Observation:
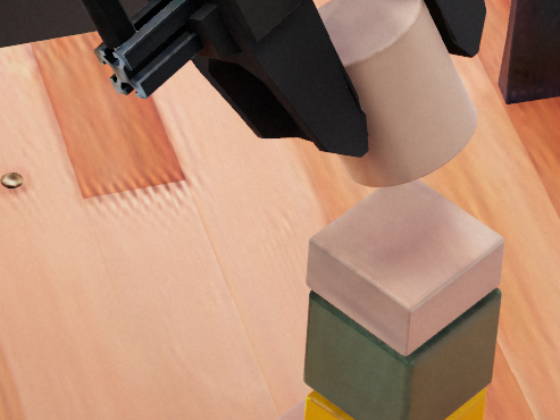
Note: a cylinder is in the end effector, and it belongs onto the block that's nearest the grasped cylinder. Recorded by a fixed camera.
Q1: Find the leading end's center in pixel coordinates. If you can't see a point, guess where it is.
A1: (412, 143)
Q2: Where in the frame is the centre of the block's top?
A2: (406, 236)
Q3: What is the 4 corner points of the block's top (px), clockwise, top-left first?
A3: (306, 236), (403, 166), (507, 237), (410, 310)
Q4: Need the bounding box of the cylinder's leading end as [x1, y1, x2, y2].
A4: [346, 98, 478, 189]
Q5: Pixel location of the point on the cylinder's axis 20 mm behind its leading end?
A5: (373, 64)
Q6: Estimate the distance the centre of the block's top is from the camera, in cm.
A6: 63.0 cm
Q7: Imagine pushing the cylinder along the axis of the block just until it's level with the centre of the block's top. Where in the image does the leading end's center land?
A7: (404, 236)
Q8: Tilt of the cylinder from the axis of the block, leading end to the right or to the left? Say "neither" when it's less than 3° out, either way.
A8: right
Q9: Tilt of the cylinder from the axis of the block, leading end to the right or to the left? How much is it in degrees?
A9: 27° right
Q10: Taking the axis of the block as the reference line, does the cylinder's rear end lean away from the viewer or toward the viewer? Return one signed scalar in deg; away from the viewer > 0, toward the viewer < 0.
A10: 9
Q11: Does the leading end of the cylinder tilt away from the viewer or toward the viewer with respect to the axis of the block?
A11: toward
